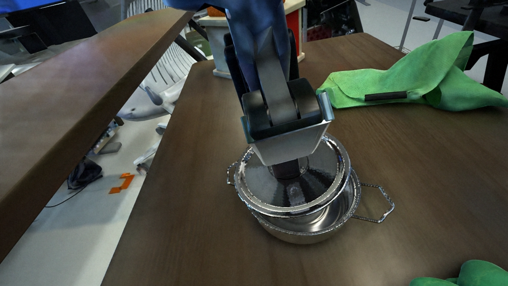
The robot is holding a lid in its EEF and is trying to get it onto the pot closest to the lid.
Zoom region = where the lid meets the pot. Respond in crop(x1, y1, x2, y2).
crop(190, 66, 410, 286)
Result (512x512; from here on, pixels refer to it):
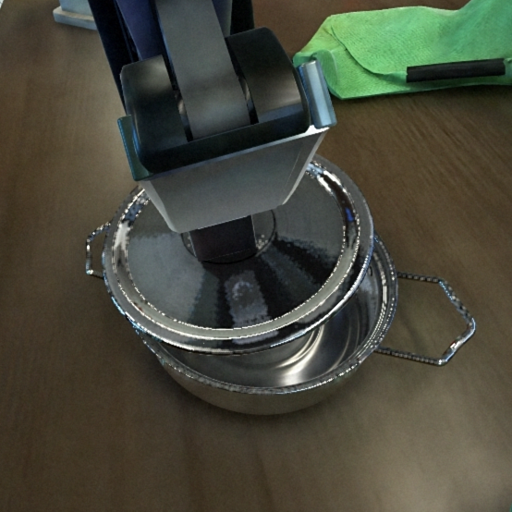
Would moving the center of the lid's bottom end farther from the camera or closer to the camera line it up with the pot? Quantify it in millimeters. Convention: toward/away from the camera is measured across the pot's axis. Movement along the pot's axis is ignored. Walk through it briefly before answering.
Leading end at (228, 232), pot at (251, 264)
Gap along the axis ≈ 11.2 mm
Pushed straight on, it lands at (230, 251)
Its miss has a component of 12.8 px farther from the camera
Scale that way ≈ 2.04 px/mm
Offset = 12.8 / 2.04 = 6.3 mm
So: 6.3 mm closer
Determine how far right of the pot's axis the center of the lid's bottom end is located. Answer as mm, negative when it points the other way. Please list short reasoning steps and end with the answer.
Leading end at (228, 232), pot at (251, 264)
Gap along the axis ≈ 11.2 mm
Pushed straight on, it lands at (230, 251)
Its miss has a component of 20.7 px left
Scale that way ≈ 2.66 px/mm
Offset = 20.7 / 2.66 = 7.8 mm
So: -7.8
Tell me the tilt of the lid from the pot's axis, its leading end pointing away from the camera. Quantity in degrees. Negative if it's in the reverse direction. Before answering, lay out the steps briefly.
Leading end at (228, 232)
10 mm back along its center line: (223, 214)
If it were straight, that would be at (227, 213)
The difference has a component of 0.8 px closer to the camera
At about 1.97 px/mm, that's 0.8 / 1.97 = 0.4 mm
Its top leans asin(0.4 / 10) = 2° that way, so its leading end points farther from the camera
So: 2
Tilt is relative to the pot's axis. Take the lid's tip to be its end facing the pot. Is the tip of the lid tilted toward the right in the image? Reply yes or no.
yes
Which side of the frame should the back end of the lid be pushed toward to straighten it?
Right
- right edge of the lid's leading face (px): (371, 215)
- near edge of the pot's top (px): (260, 395)
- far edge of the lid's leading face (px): (225, 146)
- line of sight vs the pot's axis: 39°
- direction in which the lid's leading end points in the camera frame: [0.28, 0.71, 0.65]
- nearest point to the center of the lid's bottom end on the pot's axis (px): (251, 244)
